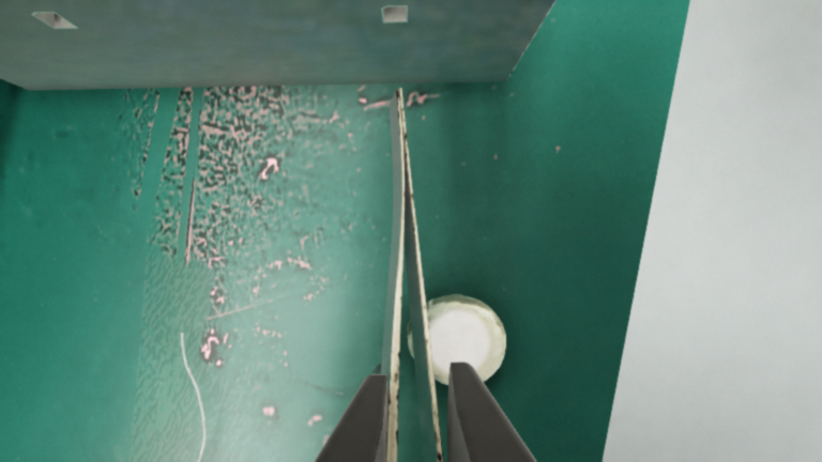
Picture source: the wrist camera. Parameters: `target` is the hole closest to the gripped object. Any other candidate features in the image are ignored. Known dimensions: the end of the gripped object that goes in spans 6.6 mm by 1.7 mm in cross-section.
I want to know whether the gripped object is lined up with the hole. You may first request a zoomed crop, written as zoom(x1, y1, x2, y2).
zoom(200, 0, 510, 310)
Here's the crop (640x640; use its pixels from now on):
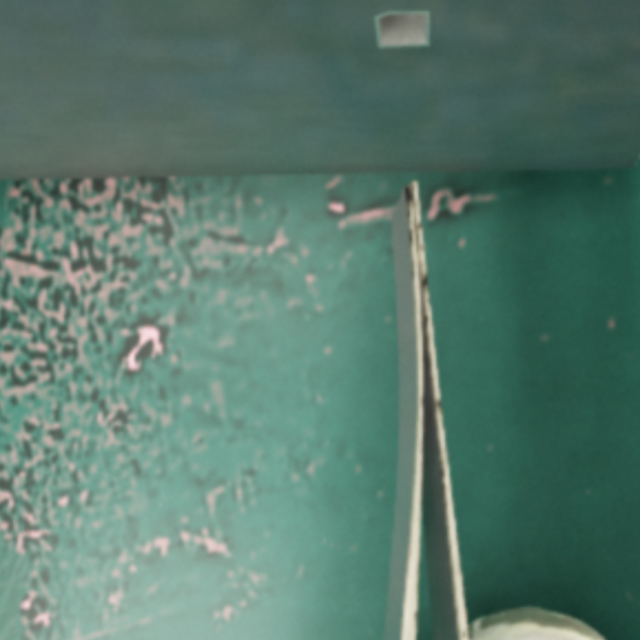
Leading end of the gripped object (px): (404, 198)
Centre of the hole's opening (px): (402, 29)
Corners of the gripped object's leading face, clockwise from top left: (405, 179), (418, 180), (403, 216), (390, 215)
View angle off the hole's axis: 72°
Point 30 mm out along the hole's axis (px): (409, 341)
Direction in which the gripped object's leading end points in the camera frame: [-0.04, -0.92, 0.40]
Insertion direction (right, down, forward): [-0.02, -1.00, 0.02]
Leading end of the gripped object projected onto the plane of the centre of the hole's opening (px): (401, 24)
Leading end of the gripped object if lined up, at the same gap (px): (406, 201)
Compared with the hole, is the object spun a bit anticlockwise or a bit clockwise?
clockwise
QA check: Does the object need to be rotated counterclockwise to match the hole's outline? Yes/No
Yes
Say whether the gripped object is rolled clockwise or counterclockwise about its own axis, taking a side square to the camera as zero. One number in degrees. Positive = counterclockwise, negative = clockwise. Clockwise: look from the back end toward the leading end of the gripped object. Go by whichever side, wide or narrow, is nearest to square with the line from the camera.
-14
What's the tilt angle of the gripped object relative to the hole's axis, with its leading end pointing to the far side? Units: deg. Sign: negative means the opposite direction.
+22
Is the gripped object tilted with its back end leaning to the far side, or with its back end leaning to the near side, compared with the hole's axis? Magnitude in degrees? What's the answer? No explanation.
Near side, 22°
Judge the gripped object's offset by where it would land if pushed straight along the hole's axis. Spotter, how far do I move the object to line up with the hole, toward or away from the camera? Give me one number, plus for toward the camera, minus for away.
-1.6 mm
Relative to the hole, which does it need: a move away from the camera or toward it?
away
